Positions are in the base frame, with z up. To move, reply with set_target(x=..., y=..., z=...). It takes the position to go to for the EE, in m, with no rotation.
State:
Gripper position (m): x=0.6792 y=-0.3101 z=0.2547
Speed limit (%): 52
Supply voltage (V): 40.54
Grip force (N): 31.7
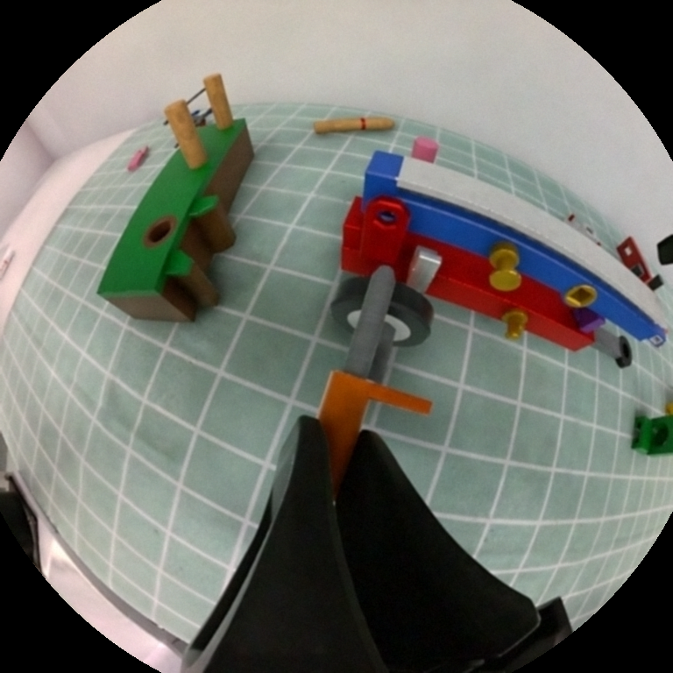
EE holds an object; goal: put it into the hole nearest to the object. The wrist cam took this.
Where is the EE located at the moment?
x=0.6792 y=-0.3101 z=0.2547
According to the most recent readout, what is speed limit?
52%
